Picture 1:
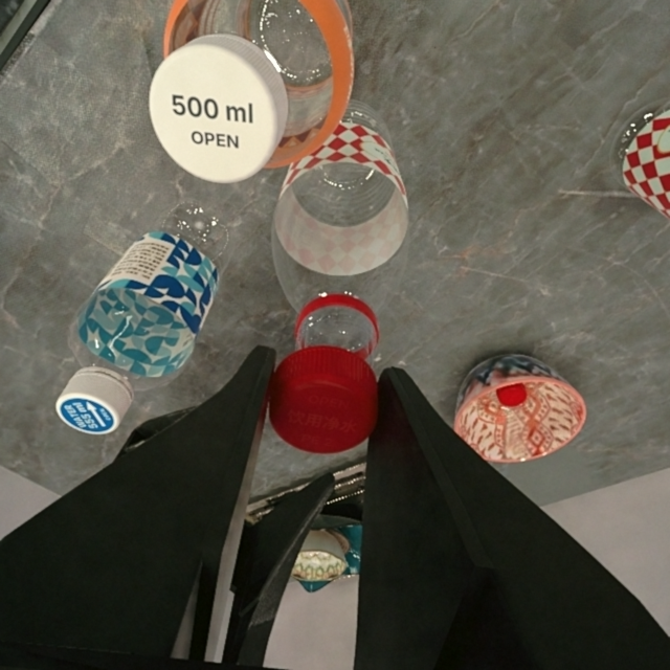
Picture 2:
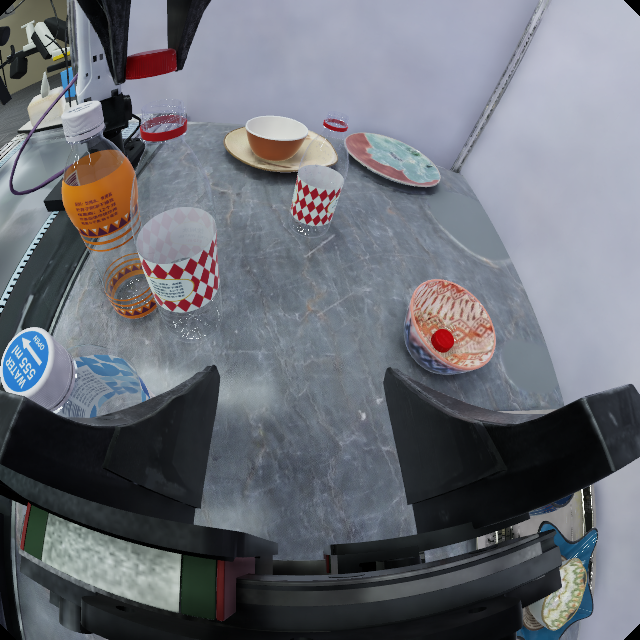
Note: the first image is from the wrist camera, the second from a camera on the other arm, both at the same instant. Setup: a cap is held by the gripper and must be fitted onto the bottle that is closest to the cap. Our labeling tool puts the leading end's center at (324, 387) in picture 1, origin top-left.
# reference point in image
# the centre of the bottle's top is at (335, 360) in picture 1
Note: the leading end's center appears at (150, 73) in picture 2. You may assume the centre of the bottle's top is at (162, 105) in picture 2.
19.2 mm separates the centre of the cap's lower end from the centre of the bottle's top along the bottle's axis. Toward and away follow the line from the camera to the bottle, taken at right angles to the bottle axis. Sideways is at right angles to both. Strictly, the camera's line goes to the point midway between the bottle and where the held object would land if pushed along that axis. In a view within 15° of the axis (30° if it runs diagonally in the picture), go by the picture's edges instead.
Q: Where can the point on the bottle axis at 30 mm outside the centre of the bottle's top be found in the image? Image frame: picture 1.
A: (332, 437)
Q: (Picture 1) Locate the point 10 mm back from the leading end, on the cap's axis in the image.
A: (323, 413)
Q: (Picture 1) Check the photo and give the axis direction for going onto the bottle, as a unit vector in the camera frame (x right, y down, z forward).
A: [0.03, -0.63, 0.78]
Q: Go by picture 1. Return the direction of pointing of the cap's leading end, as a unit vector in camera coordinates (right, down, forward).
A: [0.02, -0.58, 0.82]
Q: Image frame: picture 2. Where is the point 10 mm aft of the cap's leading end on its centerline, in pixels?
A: (150, 56)
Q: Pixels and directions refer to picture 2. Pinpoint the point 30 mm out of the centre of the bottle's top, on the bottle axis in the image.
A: (161, 55)
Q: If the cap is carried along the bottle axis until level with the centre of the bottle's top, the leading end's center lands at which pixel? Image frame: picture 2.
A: (152, 103)
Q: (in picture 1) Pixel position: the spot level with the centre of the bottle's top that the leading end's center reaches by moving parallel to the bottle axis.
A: (327, 342)
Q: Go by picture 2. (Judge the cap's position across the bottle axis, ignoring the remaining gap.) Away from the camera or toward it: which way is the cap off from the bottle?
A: away
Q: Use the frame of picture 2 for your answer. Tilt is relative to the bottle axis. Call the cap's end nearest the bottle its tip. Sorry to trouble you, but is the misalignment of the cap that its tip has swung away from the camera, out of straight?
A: No
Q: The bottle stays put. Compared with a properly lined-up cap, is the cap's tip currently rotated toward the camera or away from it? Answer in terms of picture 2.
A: The tip is rotated 4° toward the camera.
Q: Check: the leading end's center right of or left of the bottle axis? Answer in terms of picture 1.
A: Left
